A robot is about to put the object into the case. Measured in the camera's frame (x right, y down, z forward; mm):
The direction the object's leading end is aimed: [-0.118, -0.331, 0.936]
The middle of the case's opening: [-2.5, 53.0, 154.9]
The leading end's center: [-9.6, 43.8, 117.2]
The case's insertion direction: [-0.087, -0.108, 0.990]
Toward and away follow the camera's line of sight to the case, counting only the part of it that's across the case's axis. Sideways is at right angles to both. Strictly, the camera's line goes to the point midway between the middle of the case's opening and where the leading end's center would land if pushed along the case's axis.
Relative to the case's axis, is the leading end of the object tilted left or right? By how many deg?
Left, 0.8 degrees

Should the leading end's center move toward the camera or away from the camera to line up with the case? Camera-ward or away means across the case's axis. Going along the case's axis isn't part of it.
Away

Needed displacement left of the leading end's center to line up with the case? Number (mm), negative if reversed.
-9

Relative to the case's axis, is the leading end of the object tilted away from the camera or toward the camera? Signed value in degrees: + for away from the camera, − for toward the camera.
-13.3
